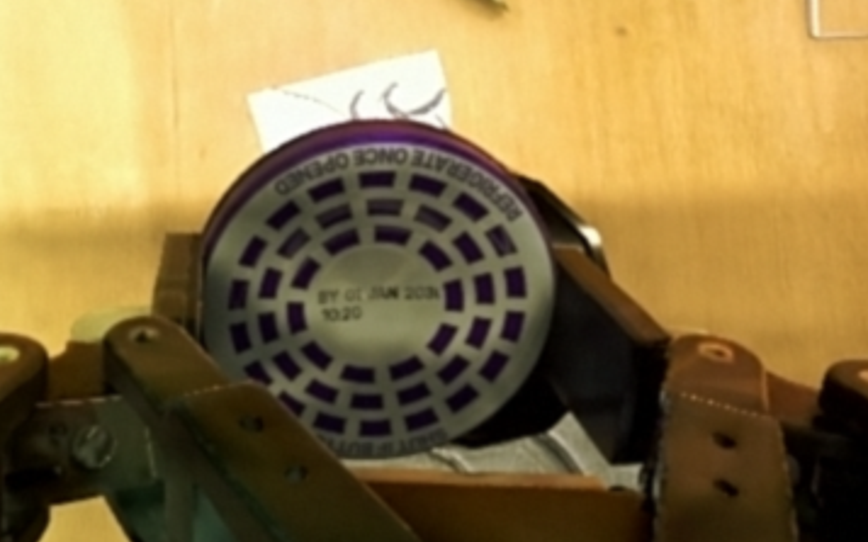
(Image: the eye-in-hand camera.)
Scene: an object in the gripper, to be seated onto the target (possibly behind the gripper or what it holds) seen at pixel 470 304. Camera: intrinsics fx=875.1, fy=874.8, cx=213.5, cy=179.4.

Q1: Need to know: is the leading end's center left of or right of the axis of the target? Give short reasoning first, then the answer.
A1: Leading end at (368, 287), target at (470, 304)
Gap along the axis ≈ 23.9 mm
Pushed straight on, it lands at (364, 283)
Its miss has a component of 105.9 px left
Scale that way ≈ 4.82 px/mm
Offset = 105.9 / 4.82 = 22.0 mm
Final answer: left
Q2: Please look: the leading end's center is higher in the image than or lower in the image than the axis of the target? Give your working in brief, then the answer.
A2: Leading end at (368, 287), target at (470, 304)
Gap along the axis ≈ 23.9 mm
Pushed straight on, it lands at (364, 283)
Its miss has a component of 20.6 px up in the image
Scale that way ≈ 4.75 px/mm
Offset = 20.6 / 4.75 = 4.3 mm
Final answer: higher
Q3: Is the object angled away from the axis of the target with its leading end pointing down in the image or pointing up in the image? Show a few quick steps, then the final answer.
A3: Leading end at (368, 287)
10 mm back along its center line: (377, 312)
If it were straight, that would be at (369, 289)
The difference has a component of 23.7 px down in the image
At about 5.72 px/mm, that's 23.7 / 5.72 = 4.1 mm
Its rear end leans asin(4.1 / 10) = 24° that way, so its leading end points up in the image
Final answer: up
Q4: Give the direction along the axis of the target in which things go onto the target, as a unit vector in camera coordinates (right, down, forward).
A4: [0.14, 0.08, 0.99]
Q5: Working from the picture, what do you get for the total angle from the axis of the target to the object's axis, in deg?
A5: 26°
